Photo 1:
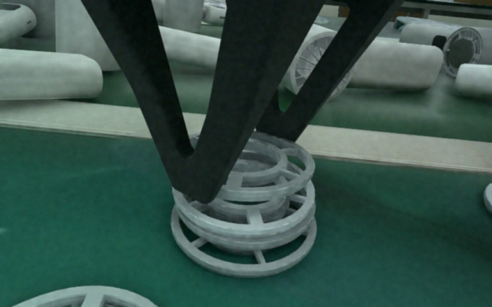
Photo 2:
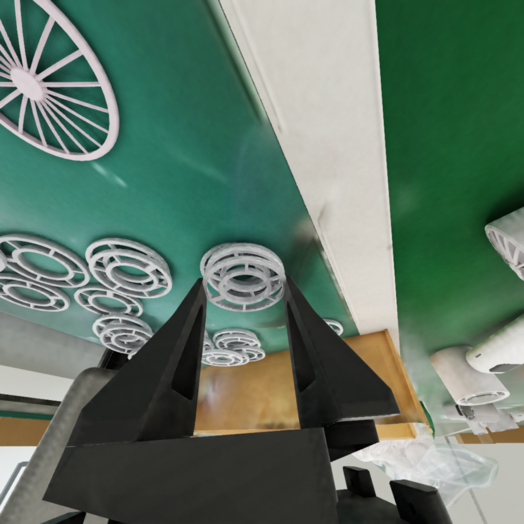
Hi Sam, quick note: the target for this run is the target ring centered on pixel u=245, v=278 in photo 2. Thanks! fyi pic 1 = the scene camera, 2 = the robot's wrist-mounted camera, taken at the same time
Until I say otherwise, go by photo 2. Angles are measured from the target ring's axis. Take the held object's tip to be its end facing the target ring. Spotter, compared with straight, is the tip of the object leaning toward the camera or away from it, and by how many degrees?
Away from the camera, 3°
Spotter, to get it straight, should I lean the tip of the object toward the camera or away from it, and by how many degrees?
Toward the camera, 3°
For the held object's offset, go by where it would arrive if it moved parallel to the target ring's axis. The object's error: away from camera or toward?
Toward the camera.
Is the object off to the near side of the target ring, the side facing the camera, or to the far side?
near
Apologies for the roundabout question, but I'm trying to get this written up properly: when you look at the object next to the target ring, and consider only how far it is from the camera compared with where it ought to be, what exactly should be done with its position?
Move it farther from the camera
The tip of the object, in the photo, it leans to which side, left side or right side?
left
